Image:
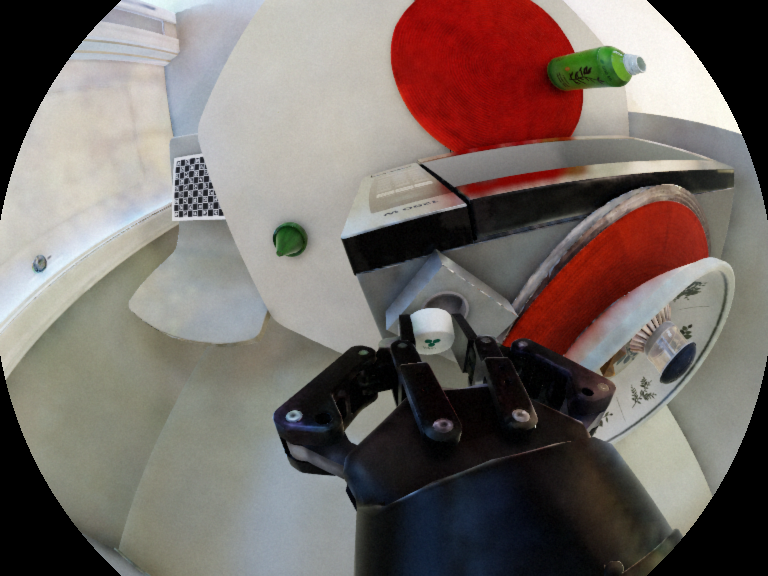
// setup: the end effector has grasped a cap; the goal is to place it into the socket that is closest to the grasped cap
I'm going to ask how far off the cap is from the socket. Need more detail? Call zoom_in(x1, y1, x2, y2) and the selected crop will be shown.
zoom_in(370, 290, 490, 410)
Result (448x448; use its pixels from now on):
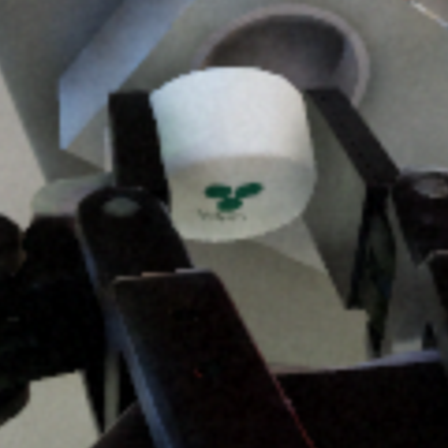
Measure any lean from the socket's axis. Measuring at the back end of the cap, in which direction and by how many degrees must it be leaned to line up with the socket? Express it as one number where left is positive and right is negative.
-4.9°
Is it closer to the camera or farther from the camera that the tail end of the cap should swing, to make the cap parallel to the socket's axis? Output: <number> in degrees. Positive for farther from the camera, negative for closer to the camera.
-14.8
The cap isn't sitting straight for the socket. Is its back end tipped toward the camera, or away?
Away
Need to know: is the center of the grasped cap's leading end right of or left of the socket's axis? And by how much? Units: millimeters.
11.7 mm left
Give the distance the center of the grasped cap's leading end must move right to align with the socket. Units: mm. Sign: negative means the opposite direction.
11.7
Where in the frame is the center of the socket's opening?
[278, 83]
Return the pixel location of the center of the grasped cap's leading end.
[219, 116]
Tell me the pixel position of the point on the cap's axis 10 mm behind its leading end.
[226, 164]
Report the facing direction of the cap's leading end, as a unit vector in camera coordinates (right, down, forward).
[-0.01, -0.74, 0.67]
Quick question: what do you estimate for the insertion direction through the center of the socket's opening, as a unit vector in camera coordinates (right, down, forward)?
[-0.01, -0.53, 0.85]
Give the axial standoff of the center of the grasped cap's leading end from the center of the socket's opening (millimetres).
8.8
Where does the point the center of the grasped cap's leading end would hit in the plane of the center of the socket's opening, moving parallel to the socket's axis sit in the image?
[212, 85]
